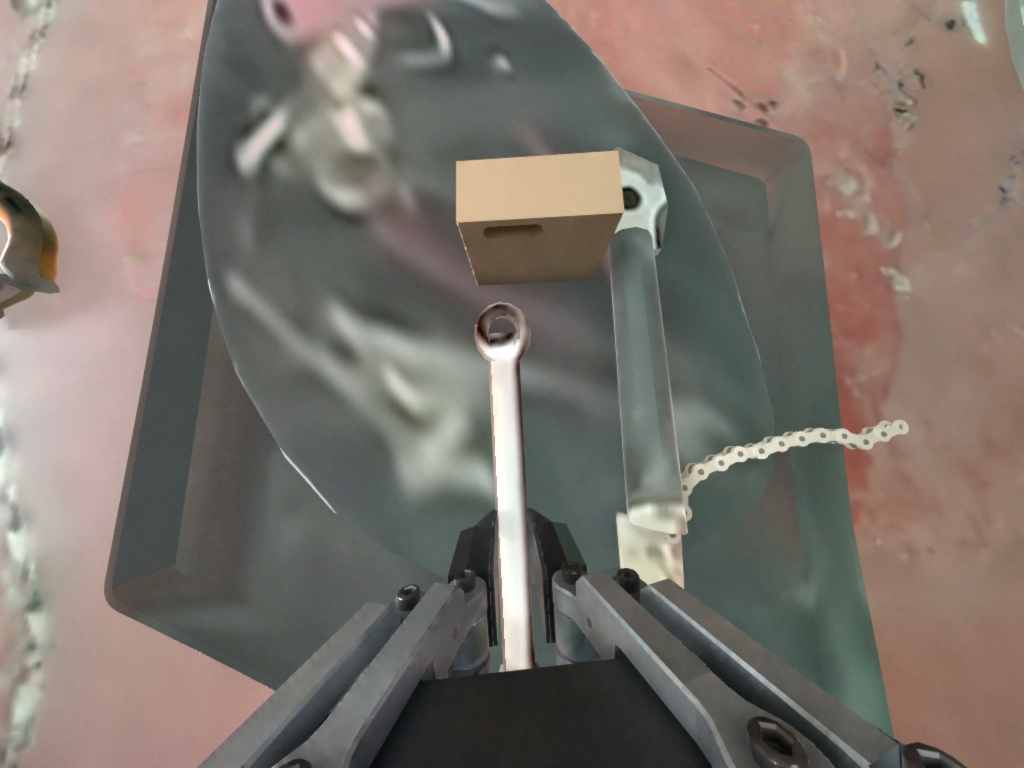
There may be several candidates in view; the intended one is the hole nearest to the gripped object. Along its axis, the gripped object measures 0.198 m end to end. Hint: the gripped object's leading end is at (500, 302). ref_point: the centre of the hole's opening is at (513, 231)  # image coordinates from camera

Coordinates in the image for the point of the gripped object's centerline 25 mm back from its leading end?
(502, 355)
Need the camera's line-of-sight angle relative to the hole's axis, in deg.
53.7
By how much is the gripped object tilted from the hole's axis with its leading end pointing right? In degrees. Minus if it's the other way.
-1.0
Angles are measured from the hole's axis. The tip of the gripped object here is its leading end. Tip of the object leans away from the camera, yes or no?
No
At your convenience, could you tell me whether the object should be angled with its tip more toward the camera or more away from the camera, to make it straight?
Away
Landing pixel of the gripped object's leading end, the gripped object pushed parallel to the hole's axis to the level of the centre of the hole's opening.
(499, 244)
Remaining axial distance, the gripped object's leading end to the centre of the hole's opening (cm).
2.9 cm
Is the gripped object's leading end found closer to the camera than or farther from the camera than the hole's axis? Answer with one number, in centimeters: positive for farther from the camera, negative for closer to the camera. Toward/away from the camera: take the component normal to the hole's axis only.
0.9
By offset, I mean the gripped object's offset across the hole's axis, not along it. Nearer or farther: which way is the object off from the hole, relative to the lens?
Farther
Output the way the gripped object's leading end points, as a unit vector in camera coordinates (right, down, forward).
[-0.05, -1.00, 0.01]
